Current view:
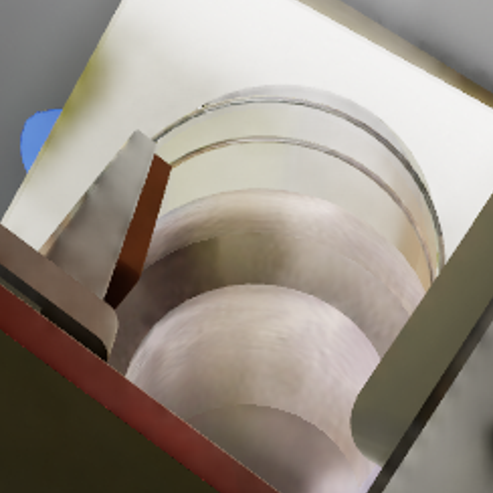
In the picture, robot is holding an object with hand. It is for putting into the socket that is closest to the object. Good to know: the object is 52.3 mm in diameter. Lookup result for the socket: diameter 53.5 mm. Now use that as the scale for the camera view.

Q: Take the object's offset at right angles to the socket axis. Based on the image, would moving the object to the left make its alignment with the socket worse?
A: Yes
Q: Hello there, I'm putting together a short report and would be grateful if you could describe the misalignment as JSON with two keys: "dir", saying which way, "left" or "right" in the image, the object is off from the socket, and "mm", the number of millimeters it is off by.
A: {"dir": "left", "mm": 3.8}
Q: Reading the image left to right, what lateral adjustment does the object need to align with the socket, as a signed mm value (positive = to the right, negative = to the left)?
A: +3.8 mm
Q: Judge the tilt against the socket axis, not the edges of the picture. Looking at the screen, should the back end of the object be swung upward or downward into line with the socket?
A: upward
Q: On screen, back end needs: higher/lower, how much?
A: Higher, 8°
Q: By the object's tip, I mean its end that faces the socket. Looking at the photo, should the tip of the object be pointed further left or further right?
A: It should be pointed further left.
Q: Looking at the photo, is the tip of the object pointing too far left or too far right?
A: It's pointing too far right.
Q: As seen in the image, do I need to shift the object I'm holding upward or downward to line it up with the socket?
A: downward
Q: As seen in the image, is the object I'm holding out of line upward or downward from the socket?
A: upward
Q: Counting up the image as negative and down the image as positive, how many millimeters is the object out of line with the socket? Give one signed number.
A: -2.2 mm
